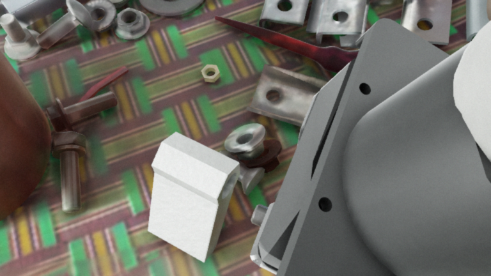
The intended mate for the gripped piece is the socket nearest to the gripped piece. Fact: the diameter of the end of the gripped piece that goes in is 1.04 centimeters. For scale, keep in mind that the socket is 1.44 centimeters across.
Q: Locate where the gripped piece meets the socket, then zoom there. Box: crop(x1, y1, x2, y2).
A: crop(200, 140, 300, 240)
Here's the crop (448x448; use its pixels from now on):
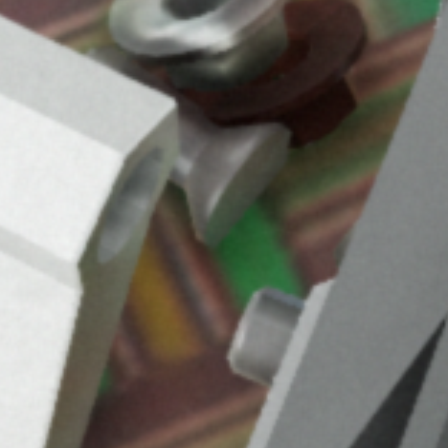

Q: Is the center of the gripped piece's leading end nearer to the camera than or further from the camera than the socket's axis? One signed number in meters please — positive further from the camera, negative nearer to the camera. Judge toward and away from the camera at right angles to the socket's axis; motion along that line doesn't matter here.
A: +0.0052

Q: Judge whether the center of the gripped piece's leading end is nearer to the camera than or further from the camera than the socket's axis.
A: Further

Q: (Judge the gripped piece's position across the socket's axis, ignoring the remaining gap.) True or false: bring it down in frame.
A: False

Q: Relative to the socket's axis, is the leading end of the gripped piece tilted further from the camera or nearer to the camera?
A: Nearer

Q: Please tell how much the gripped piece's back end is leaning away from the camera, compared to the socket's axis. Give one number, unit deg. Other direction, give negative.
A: +5

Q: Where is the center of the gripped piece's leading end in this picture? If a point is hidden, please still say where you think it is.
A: [242, 324]

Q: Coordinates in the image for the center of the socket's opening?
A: [130, 205]

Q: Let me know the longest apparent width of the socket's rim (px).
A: 129 px

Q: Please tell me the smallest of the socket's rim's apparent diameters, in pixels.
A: 31 px

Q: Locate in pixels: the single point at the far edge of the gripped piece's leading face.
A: [245, 326]

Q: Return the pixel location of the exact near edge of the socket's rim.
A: [116, 197]

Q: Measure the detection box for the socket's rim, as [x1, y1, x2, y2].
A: [98, 147, 162, 263]

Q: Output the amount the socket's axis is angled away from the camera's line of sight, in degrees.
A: 76 deg

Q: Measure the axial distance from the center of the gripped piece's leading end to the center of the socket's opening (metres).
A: 0.0161 m

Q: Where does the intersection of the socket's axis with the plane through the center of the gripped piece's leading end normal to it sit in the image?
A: [260, 270]

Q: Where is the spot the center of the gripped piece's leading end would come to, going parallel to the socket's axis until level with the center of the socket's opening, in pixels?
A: [115, 260]
